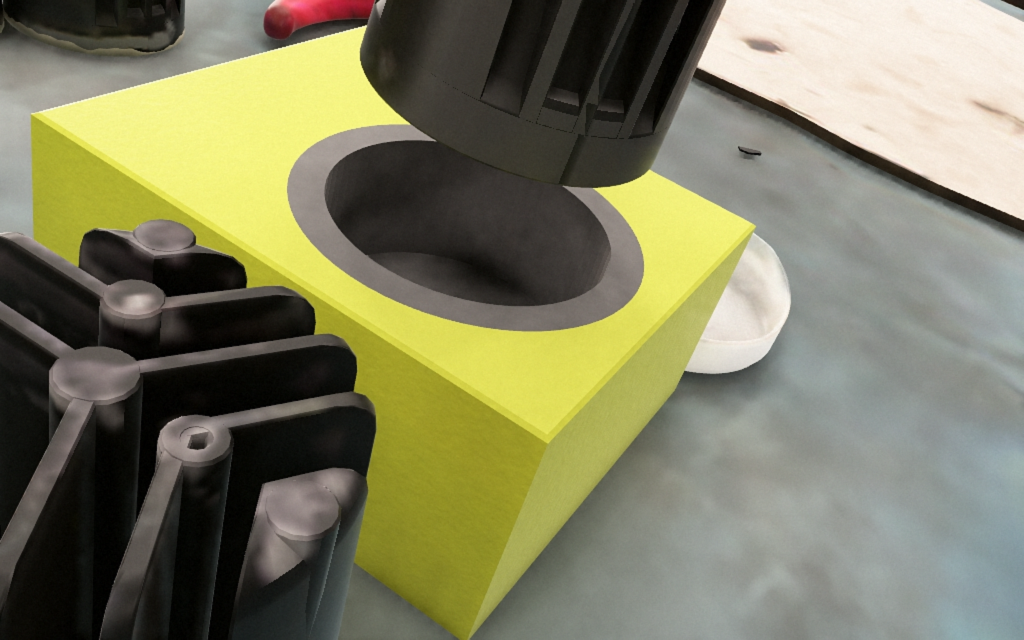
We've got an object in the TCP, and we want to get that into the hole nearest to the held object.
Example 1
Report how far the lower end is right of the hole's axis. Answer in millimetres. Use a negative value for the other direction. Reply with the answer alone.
+1

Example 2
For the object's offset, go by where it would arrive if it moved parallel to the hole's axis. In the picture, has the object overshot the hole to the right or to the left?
It has overshot to the right.

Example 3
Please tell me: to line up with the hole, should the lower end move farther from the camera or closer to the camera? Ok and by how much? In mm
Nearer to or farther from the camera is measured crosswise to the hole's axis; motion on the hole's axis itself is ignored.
0 mm

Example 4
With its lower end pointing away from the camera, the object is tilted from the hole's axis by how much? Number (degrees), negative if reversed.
+1
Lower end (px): [511, 98]
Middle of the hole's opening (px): [471, 214]
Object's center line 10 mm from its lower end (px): [533, 40]
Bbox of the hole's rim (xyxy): [325, 140, 610, 306]
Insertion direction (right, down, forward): [-0.27, 0.77, 0.58]
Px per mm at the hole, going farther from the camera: 2.9
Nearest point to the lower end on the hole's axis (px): [506, 96]
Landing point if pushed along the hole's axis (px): [477, 216]
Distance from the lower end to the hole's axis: 1 mm
